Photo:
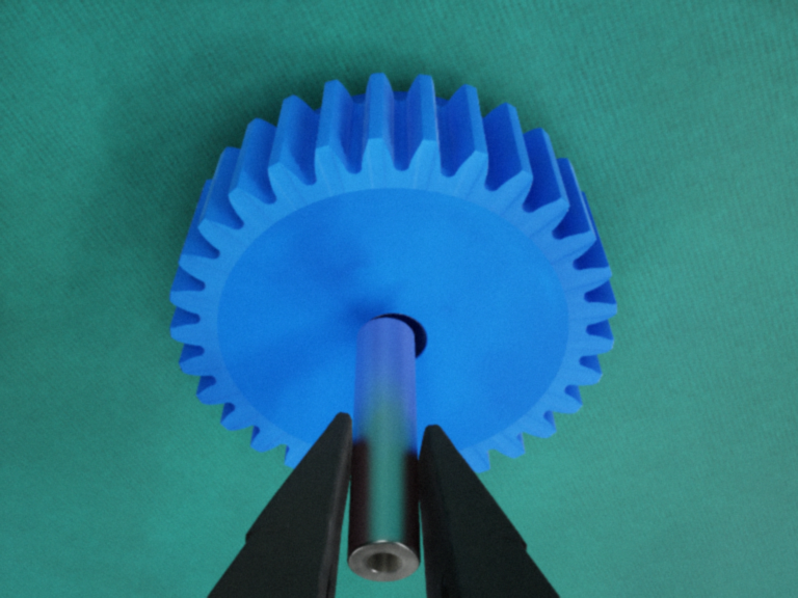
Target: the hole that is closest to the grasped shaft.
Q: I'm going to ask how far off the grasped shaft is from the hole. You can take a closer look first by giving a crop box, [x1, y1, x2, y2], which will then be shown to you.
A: [230, 288, 540, 598]
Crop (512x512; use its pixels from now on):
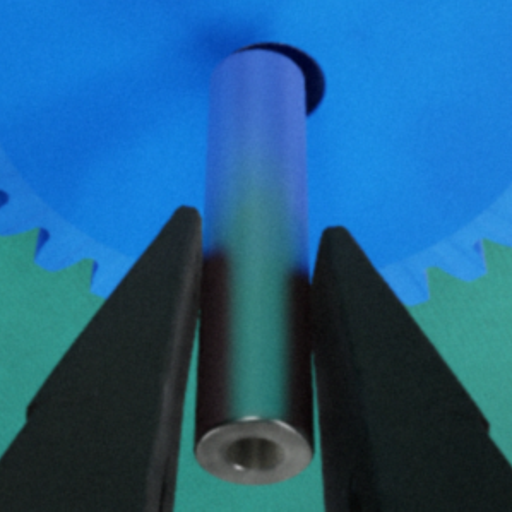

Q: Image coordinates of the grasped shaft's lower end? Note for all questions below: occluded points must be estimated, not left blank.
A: [257, 82]

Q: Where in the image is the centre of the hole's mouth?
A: [269, 86]

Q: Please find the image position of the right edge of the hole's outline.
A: [322, 87]

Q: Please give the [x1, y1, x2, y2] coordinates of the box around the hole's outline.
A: [217, 45, 321, 126]

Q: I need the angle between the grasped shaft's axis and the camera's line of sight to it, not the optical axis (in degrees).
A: 44.0

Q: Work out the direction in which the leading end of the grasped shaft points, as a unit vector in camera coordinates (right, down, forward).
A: [-0.01, -0.66, 0.75]

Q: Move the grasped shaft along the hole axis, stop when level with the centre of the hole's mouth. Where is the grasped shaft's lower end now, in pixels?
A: [257, 48]

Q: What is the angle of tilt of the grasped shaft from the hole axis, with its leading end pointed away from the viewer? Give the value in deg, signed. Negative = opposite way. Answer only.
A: -4.4

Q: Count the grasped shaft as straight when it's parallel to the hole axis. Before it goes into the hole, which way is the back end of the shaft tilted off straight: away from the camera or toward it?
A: The back end is tilted 4.4° away from the camera.

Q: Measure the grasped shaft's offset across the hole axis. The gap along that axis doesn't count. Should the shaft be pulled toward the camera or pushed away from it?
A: pushed

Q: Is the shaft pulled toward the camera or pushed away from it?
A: pulled

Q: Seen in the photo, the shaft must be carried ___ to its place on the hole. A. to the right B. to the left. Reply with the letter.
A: A

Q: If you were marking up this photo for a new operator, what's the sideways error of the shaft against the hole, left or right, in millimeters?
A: Left, 1.6 mm

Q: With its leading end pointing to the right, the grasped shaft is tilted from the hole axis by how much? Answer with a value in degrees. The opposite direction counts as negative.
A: -0.1
